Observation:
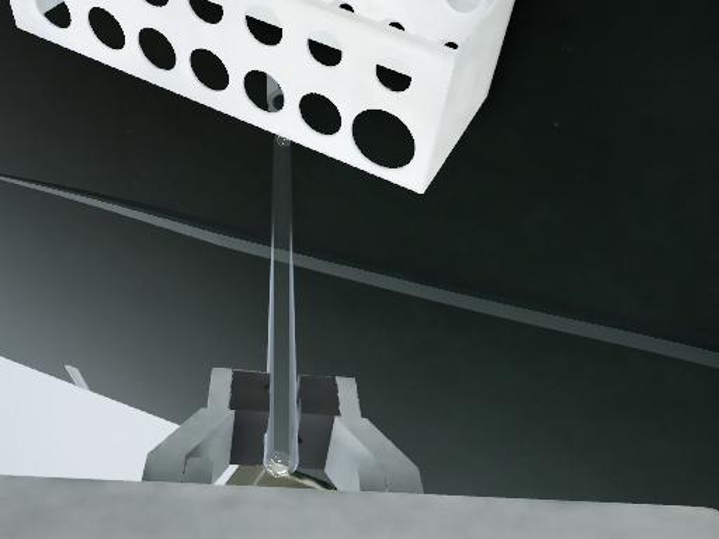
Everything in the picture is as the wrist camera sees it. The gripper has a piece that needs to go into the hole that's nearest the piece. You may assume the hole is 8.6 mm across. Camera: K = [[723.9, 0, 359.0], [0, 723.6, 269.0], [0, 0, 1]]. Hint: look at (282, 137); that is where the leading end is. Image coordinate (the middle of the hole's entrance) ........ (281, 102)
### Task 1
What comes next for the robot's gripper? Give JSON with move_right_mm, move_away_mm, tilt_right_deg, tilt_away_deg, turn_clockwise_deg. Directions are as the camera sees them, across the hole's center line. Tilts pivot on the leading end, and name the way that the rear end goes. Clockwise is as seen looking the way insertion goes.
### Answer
{"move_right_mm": 0.5, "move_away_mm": 0.2, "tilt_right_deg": 1, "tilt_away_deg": -1, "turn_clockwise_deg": 0}
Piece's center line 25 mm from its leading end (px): (282, 159)
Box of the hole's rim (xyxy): [272, 94, 289, 110]
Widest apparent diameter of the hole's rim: 17 px
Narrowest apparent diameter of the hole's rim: 16 px
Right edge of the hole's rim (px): (289, 102)
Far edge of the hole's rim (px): (281, 110)
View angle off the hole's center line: 18°
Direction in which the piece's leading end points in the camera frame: [-0.09, -0.53, 0.84]
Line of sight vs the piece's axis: 22°
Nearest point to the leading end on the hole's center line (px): (283, 138)
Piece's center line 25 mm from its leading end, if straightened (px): (283, 158)
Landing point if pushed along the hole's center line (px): (280, 102)
